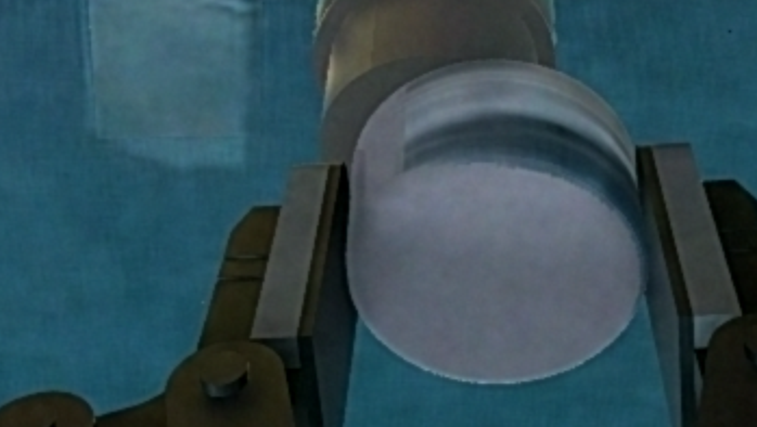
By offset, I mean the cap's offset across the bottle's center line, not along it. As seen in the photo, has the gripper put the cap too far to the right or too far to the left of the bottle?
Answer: It has put it too far to the right.
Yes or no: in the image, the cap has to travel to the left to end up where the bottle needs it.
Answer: Yes
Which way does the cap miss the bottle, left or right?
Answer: right
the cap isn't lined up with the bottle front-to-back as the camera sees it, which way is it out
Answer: back, away from the camera
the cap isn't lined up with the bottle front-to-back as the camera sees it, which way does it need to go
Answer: forward, toward the camera
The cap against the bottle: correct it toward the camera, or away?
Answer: toward the camera
